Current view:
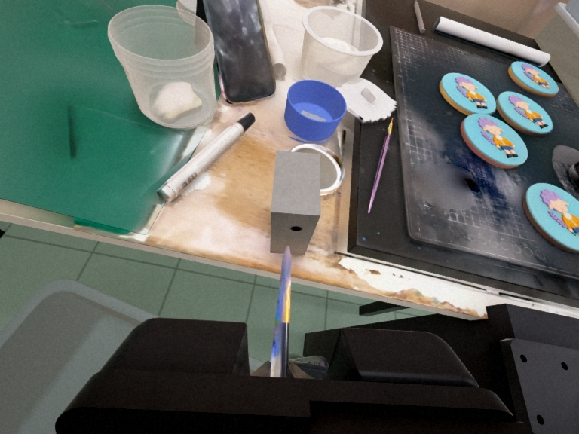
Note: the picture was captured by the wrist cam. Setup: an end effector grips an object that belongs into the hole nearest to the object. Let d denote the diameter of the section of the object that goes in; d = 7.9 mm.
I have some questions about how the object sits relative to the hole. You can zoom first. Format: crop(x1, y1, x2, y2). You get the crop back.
crop(240, 190, 350, 300)
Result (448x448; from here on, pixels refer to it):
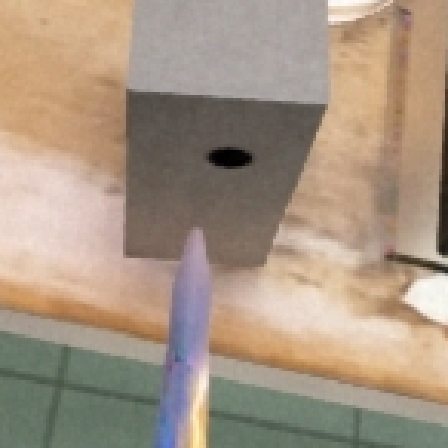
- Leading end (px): (196, 230)
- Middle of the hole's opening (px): (229, 158)
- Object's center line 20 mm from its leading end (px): (187, 344)
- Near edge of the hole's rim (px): (230, 148)
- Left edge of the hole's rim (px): (206, 157)
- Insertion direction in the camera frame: [0.04, -0.88, 0.47]
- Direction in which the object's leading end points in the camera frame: [0.06, -0.88, 0.46]
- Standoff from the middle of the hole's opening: 18.3 mm
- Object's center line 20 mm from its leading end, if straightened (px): (190, 344)
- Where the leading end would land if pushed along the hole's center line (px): (200, 136)

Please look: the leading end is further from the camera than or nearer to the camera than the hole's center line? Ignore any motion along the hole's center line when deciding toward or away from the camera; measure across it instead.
Nearer

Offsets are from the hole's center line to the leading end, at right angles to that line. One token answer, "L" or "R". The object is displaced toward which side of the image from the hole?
L

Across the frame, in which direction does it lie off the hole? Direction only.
left
